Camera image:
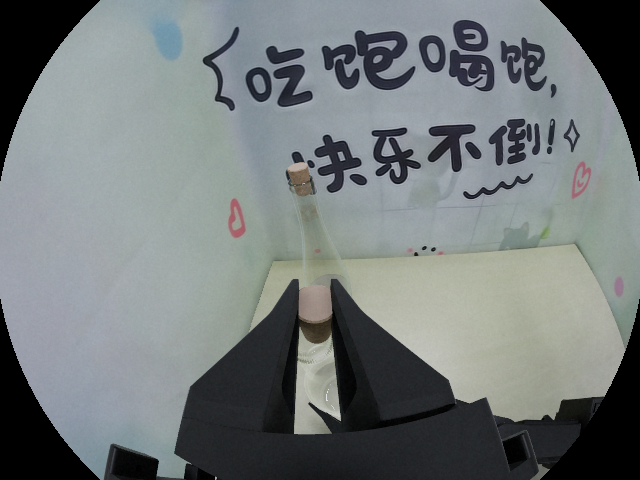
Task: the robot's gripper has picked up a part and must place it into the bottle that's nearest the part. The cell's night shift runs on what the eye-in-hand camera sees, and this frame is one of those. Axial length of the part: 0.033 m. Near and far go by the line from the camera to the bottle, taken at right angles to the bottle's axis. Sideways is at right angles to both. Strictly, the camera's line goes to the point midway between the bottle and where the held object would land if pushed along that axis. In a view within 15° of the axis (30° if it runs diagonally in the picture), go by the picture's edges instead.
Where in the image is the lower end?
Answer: [317, 331]
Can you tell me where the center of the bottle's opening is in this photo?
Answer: [306, 334]
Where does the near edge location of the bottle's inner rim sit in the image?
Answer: [313, 349]
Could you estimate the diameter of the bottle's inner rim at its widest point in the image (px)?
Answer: 35 px
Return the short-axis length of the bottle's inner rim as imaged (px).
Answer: 31 px
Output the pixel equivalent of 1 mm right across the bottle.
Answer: 1.6
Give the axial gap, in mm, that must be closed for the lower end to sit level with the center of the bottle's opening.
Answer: 3 mm
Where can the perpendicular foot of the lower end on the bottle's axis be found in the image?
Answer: [305, 333]
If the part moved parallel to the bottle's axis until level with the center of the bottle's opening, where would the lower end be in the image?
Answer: [317, 333]
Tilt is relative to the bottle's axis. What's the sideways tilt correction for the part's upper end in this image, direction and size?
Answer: Left, 9°
